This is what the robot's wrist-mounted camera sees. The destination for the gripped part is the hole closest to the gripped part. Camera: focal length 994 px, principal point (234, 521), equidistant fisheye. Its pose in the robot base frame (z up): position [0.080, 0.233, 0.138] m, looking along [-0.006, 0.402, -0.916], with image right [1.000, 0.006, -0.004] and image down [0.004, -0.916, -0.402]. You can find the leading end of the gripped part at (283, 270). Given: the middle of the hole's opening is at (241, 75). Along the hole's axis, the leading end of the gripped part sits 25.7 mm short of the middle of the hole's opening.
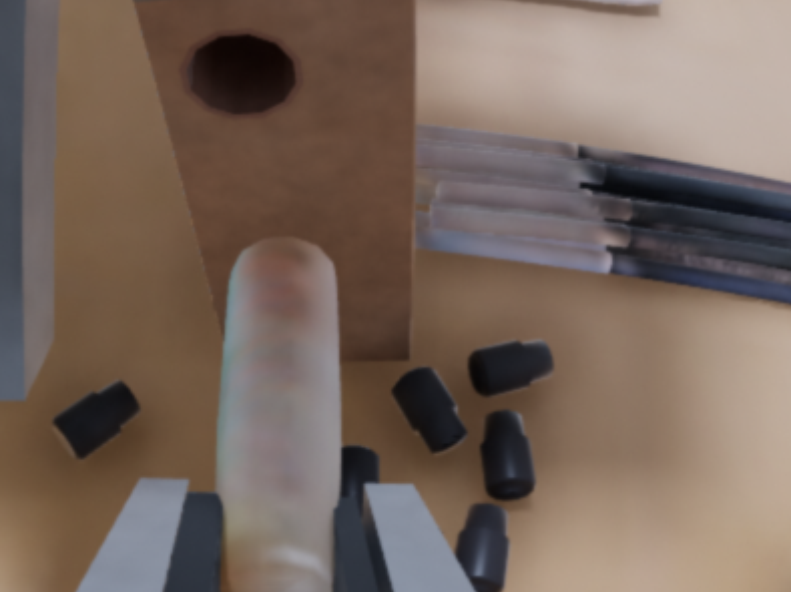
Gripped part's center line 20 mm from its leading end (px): (280, 418)
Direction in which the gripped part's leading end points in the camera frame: [0.05, -0.81, 0.58]
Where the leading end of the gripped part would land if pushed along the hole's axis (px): (285, 100)
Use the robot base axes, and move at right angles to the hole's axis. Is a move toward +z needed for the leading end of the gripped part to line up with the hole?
Yes
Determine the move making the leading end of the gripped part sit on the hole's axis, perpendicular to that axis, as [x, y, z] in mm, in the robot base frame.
[-5.1, 0.2, 3.6]
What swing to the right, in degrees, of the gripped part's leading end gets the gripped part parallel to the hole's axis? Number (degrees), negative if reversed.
-1
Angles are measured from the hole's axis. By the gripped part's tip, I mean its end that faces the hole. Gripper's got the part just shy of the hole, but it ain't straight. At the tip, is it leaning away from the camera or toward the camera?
Away
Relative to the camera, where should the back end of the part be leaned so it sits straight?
Away from the camera
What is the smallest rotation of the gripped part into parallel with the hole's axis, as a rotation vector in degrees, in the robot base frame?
[12, 0, 1]
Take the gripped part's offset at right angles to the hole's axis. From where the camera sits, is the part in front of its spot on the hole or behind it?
behind
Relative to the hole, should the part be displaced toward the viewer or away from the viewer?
Toward the viewer
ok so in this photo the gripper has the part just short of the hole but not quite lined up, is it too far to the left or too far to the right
too far to the right
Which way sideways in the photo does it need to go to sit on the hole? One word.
left
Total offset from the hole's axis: 6.3 mm
